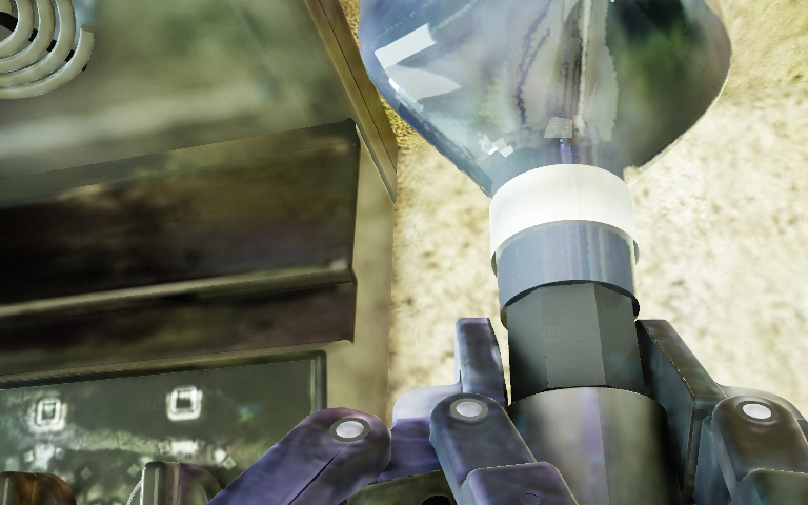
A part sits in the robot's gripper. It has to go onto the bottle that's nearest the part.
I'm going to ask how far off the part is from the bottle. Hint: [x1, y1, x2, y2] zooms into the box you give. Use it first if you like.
[450, 215, 740, 505]
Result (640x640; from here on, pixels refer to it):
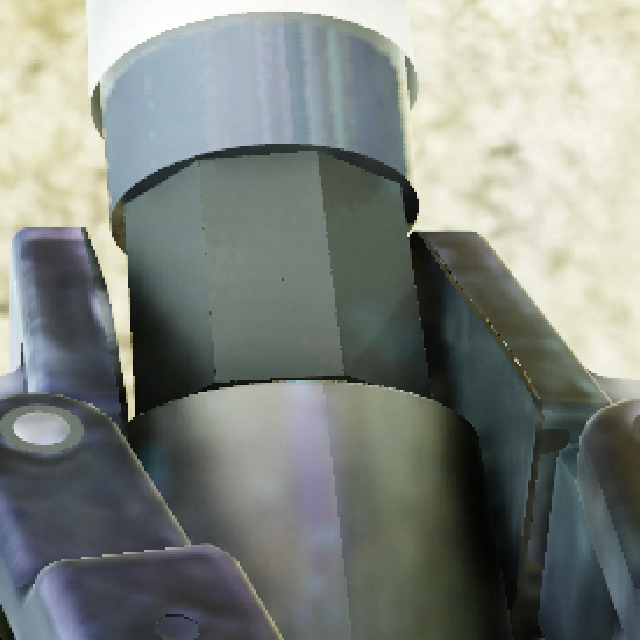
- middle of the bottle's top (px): [282, 433]
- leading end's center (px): [284, 457]
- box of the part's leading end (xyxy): [95, 378, 480, 523]
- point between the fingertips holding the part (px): [243, 314]
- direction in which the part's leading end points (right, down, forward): [0.03, -0.83, 0.56]
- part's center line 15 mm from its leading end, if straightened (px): [302, 635]
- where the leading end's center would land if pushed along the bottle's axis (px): [280, 420]
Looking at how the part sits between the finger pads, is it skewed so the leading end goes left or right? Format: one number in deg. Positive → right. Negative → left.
1
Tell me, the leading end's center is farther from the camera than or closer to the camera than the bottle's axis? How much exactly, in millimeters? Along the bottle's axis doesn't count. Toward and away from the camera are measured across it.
closer, 3 mm
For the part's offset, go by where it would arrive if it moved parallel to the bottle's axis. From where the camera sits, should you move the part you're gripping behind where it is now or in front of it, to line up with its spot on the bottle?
Behind
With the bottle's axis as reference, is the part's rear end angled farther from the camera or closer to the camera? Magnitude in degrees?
closer, 2°
